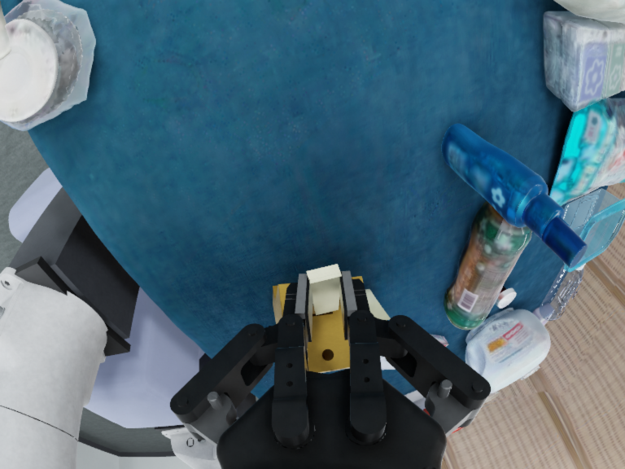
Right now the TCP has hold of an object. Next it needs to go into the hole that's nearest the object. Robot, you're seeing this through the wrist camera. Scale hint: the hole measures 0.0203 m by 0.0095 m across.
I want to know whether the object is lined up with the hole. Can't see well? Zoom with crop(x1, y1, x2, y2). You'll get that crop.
crop(290, 240, 390, 340)
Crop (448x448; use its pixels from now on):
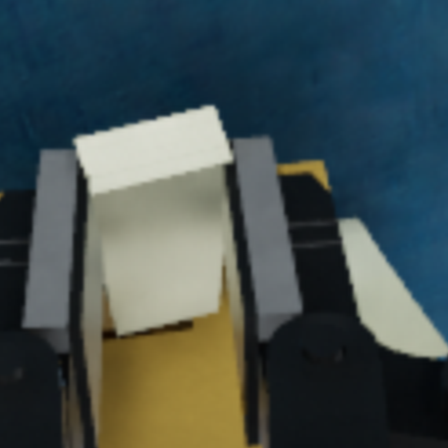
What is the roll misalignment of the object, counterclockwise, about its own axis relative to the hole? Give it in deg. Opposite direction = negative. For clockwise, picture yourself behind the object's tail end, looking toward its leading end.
4
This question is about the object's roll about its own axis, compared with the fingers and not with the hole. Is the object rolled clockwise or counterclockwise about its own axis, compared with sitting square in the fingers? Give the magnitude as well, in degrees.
Counterclockwise, 11°
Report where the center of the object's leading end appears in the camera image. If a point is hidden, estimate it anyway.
[162, 303]
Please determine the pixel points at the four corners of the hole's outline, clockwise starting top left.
[77, 292], [185, 280], [194, 329], [85, 342]
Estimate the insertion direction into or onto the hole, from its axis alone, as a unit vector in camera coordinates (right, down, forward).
[-0.16, 0.47, 0.87]
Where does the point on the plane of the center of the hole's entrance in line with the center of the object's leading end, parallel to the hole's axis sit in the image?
[156, 310]
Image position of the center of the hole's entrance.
[136, 311]
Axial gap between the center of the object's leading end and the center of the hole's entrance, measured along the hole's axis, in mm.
5 mm
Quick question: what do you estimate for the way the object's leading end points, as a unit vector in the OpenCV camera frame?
[0.06, 0.48, 0.87]
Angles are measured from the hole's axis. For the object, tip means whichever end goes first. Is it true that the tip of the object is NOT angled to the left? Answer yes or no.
yes
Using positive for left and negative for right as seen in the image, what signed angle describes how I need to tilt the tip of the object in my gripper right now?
13°
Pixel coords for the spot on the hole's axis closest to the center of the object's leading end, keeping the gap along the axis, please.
[141, 304]
